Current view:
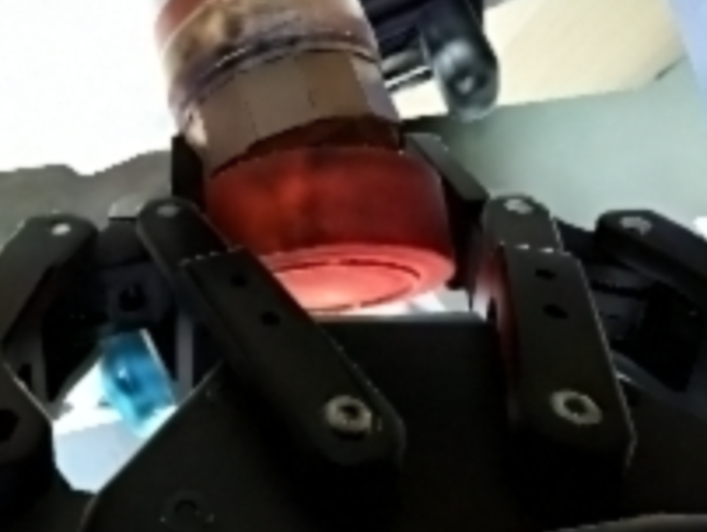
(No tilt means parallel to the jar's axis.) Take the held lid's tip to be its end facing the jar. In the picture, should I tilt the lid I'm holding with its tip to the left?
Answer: Yes
